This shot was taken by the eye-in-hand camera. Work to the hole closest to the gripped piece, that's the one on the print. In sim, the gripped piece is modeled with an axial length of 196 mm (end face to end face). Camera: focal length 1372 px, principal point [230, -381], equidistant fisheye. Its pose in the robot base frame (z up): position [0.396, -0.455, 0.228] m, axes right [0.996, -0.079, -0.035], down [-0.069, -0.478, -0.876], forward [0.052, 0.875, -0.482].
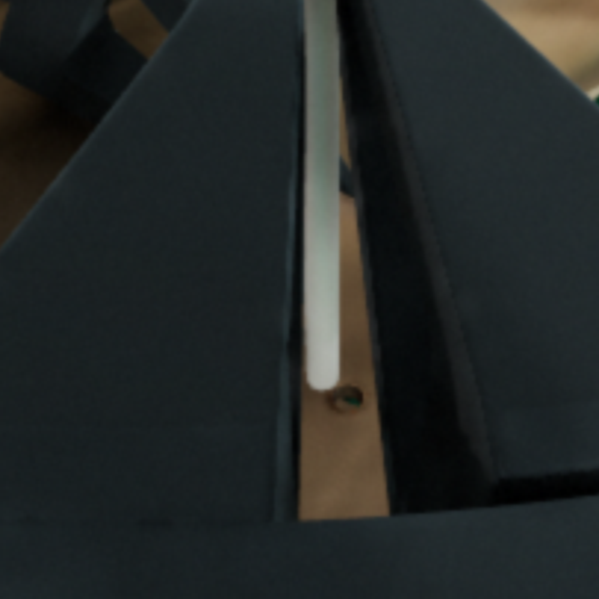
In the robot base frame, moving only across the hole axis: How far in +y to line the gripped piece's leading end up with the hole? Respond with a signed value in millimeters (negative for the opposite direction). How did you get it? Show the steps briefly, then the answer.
Move right ≈ 3.8 mm, along [0.99, -0.17, 0.00]
Move away from the camera ≈ -1.7 mm, along [0.17, 0.99, 0.00]
y: 3.8 × -0.17 + -1.7 × 0.99 = -2.3 mm
So: -2.3

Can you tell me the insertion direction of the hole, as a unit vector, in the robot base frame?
[0.00, 0.00, -1.00]

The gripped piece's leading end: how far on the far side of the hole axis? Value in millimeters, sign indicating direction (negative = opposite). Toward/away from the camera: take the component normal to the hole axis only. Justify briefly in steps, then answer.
Bottom at [322, 379], hole at [348, 397]
Gap along the axis ≈ 2.6 mm
Pushed straight in, it lands at [322, 387]
Its miss has a component of 9.8 px away from the camera
Scale that way ≈ 5.7 px/mm
Offset = 9.8 / 5.7 = 1.7 mm
So: 1.7

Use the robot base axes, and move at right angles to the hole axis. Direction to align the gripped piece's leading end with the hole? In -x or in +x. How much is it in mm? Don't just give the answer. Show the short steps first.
Move right ≈ 3.8 mm, along [0.99, -0.17, 0.00]
Move away from the camera ≈ -1.7 mm, along [0.17, 0.99, 0.00]
x: 3.8 × 0.99 + -1.7 × 0.17 = 3.5 mm
So: +x, 3.5 mm

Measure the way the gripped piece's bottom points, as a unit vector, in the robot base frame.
[0.02, -0.01, -1.00]

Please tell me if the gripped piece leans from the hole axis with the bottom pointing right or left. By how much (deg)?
Right, 1 degree
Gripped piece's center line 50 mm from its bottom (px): [320, 175]
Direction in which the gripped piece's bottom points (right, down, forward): [0.05, 0.88, 0.48]
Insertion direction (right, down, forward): [0.04, 0.88, 0.48]
